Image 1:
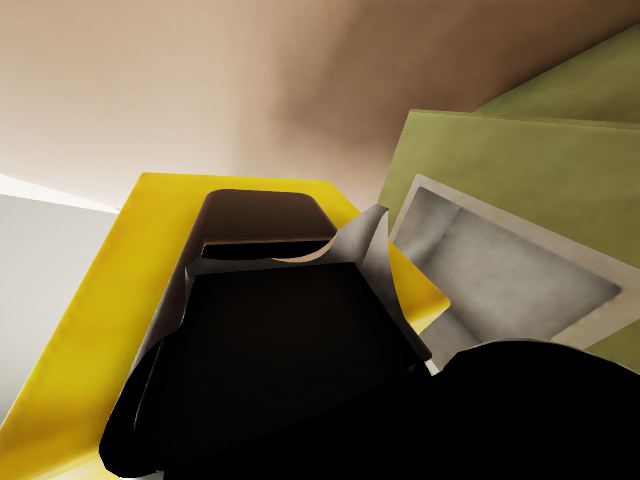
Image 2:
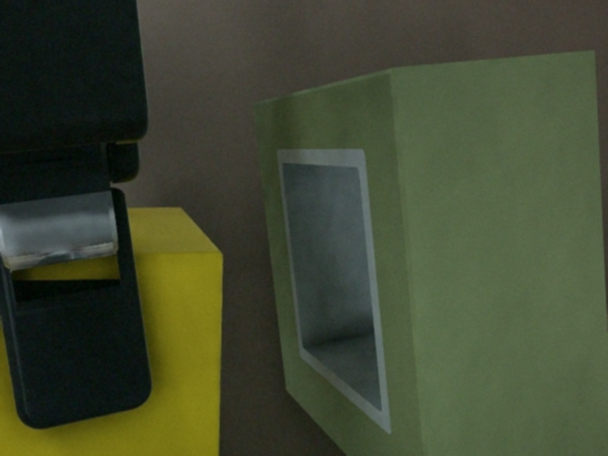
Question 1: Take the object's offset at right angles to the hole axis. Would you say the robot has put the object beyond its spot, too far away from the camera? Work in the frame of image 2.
No

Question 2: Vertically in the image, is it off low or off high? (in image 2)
Low

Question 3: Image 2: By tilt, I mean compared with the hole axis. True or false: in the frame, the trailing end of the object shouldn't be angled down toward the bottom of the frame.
False

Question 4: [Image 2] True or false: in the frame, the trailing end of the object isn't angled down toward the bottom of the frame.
True

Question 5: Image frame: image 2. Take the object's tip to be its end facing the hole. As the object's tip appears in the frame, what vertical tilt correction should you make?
Tip tilted up
